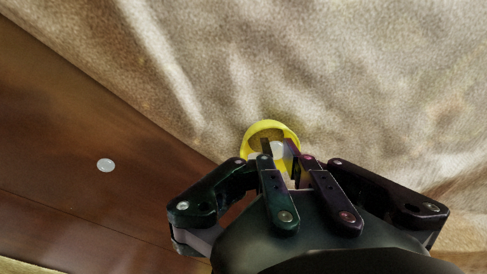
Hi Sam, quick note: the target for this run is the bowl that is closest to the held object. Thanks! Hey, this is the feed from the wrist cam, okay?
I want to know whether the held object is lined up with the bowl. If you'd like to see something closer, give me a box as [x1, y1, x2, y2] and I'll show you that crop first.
[200, 80, 330, 210]
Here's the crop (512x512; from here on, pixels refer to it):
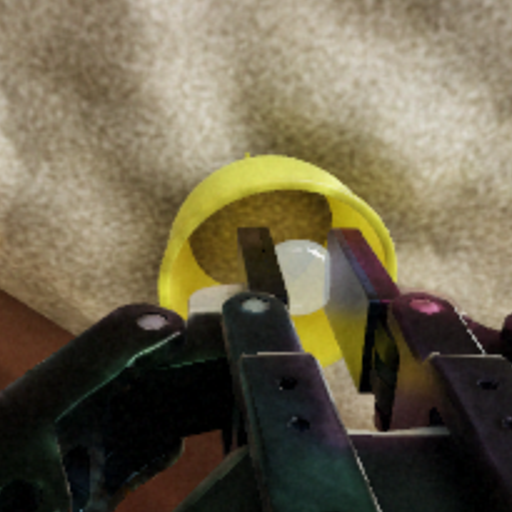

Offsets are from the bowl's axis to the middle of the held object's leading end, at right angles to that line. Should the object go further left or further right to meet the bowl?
left

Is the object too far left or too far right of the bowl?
right

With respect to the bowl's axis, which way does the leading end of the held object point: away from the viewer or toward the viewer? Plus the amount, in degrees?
Away, 8°

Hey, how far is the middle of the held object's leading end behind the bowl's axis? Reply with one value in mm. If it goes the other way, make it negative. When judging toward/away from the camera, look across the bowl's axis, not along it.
-5

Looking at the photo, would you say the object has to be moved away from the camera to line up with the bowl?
Yes
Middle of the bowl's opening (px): (278, 288)
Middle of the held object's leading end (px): (294, 271)
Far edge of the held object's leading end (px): (304, 303)
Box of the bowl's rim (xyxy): [169, 190, 387, 373]
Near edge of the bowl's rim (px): (247, 196)
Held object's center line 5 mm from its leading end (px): (298, 280)
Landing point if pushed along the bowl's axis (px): (292, 266)
